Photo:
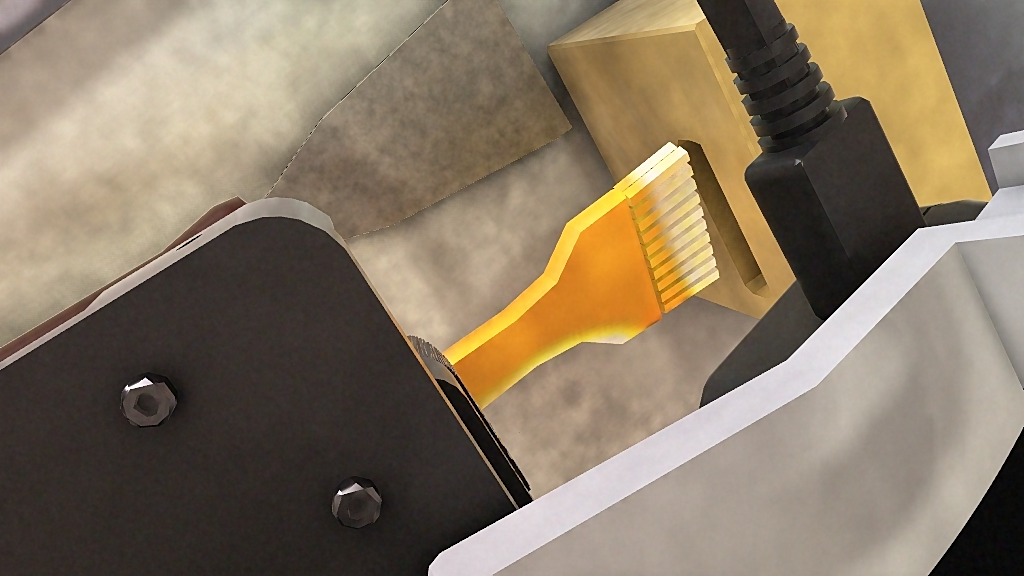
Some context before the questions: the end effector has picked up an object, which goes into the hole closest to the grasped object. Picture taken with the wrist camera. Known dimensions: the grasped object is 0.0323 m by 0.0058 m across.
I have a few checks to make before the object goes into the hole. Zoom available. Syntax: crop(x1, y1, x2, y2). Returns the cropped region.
crop(270, 16, 830, 576)
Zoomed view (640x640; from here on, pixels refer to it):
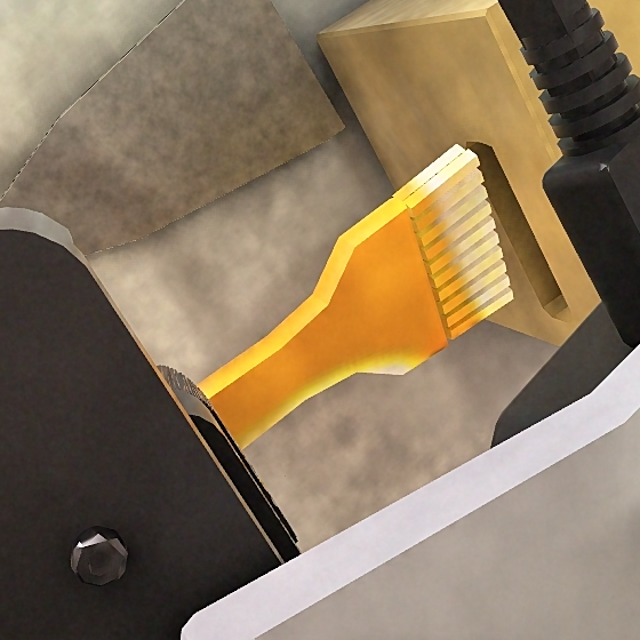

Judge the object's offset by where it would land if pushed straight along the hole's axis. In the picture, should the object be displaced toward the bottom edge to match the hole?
Yes

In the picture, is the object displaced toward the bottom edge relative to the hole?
No

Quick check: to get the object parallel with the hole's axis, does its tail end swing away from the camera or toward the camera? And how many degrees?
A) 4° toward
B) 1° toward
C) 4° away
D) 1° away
C

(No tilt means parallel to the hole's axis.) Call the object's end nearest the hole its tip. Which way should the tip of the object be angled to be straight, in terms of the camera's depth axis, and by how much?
Toward the camera, 4°

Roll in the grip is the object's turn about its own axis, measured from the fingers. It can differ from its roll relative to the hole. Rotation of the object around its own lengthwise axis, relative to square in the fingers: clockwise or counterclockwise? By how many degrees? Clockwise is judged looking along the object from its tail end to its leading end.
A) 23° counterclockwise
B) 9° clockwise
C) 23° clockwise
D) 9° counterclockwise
C

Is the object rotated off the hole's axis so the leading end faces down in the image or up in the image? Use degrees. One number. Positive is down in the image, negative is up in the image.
-1

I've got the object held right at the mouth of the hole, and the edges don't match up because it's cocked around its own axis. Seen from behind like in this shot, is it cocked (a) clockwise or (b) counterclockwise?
a

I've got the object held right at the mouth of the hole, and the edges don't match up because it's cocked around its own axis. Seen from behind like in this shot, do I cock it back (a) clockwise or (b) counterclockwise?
b

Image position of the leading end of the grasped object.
[485, 224]

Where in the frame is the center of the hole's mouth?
[519, 234]

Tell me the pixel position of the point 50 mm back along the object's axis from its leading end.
[249, 397]

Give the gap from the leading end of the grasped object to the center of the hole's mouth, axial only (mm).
3.8 mm

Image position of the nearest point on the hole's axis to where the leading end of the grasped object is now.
[502, 246]

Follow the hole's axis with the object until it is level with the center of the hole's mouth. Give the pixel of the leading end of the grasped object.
[502, 212]
